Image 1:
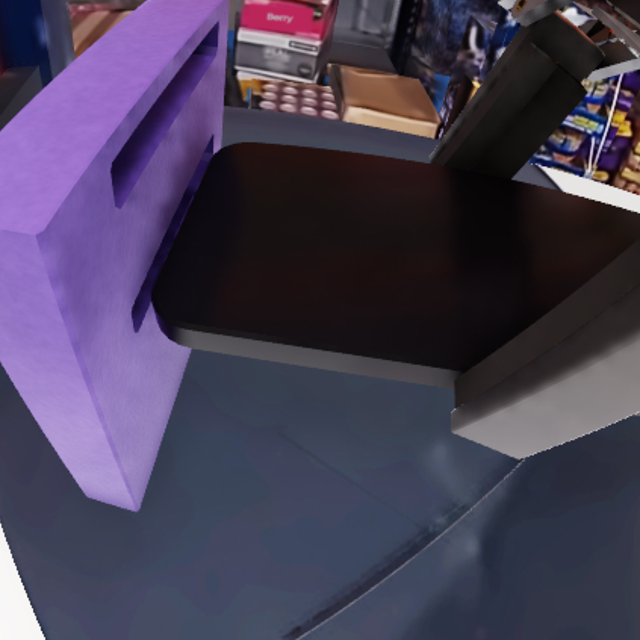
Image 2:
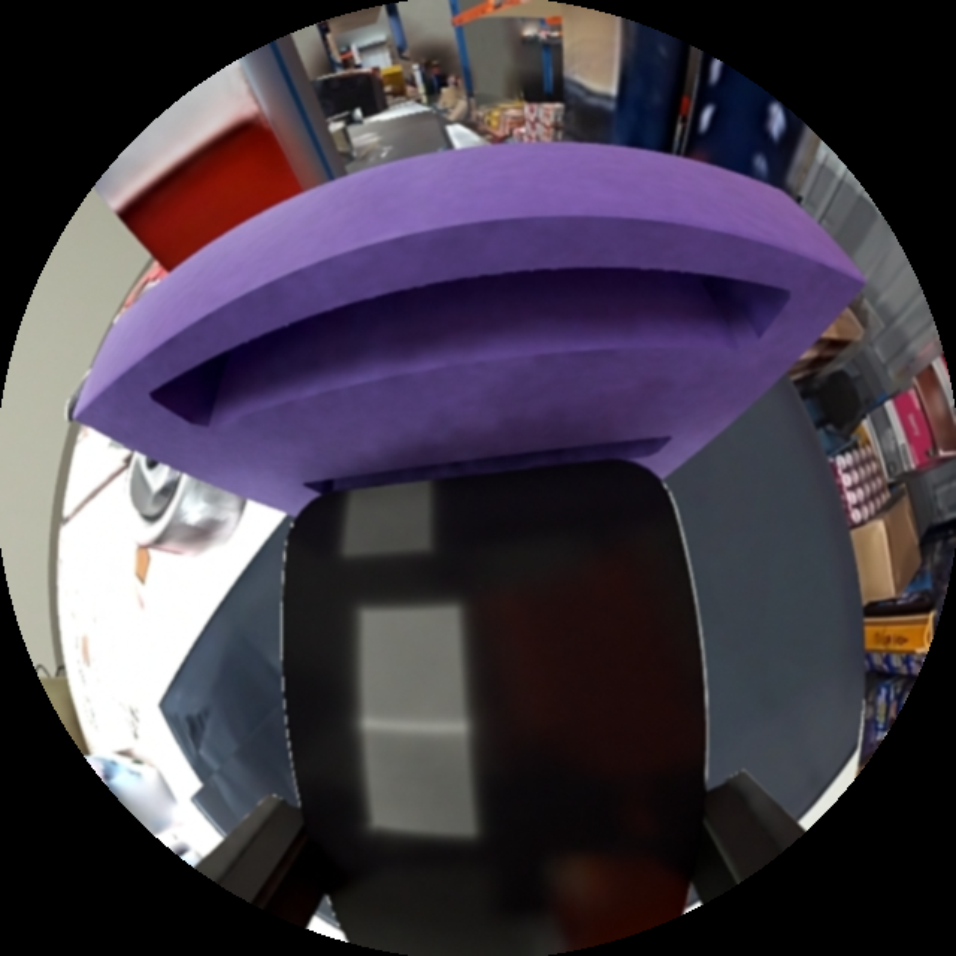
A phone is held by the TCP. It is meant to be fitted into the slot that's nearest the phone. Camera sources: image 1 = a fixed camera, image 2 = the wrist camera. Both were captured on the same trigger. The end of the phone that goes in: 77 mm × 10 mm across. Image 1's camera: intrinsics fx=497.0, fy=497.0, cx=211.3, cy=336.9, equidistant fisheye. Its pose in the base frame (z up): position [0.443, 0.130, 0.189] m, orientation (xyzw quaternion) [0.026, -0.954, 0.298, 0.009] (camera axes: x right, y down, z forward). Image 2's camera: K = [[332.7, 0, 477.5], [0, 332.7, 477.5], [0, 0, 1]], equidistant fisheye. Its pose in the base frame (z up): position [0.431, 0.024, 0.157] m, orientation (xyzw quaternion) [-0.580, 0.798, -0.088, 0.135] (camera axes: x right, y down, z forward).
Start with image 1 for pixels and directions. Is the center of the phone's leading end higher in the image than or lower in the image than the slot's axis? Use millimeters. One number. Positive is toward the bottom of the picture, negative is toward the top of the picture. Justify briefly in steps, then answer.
Leading end at (186, 222), slot at (180, 217)
Gap along the axis ≈ 2.7 mm
Pushed straight in, it lands at (177, 221)
Its miss has a component of 3.7 px toward the bottom of the picture
Scale that way ≈ 3.52 px/mm
Offset = 3.7 / 3.52 = 1.1 mm
Final answer: 1.1

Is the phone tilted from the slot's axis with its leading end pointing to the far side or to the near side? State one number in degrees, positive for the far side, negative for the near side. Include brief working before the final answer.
If it were straight, the phone would be seen about 78° from end-on
It's seen about 73° from end-on
Its rear end leans 78 - 73 = 5° to the near side, so its leading end points to the far side
Final answer: 5

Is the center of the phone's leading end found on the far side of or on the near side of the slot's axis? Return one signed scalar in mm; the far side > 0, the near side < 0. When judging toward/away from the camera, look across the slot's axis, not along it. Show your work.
Image 1: leading end at (186, 222), slot at (180, 217)
Image 2: leading end at (469, 481), slot at (483, 468)
Let g be the gap along the axis, d the offset away from image 1's camera, and s the offset downward in image 1
s ≈ 1.0 mm
In image 1 it looks 1.9 mm out along the axis: 0.97 g + 0.22 d = 1.9
In image 2 it looks -3.1 mm across the axis (right is positive): 0.77 d - 0.64 s = -3.1
Solving: g = 2.7 mm, d = -3.2 mm
Final answer: -3.2

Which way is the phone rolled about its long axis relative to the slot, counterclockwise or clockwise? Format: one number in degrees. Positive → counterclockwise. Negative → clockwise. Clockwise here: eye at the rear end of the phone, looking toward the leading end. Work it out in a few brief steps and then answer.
Across its leading end, its midline runs from (184, 209) to (188, 235)
Matched to the slot, that would run from (184, 209) to (188, 235)
So it's rolled about 0°
Final answer: 0

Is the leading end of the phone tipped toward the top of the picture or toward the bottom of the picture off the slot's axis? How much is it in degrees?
Down, 5°

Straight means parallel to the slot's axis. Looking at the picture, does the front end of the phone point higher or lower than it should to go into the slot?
lower
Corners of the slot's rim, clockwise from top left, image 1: (214, 131), (213, 159), (135, 339), (130, 310)
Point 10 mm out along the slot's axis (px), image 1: (214, 224)
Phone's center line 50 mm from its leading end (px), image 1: (368, 244)
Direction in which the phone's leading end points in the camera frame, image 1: [-0.96, -0.15, 0.22]
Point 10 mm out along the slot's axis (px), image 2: (488, 517)
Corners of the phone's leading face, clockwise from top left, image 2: (313, 489), (633, 451), (620, 472), (335, 505)
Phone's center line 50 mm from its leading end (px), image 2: (489, 746)
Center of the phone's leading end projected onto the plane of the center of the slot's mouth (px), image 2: (467, 468)

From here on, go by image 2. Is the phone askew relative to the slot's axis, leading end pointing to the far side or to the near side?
Far side

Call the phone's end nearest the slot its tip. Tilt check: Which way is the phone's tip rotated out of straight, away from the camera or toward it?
The tip is rotated 7° away from the camera.
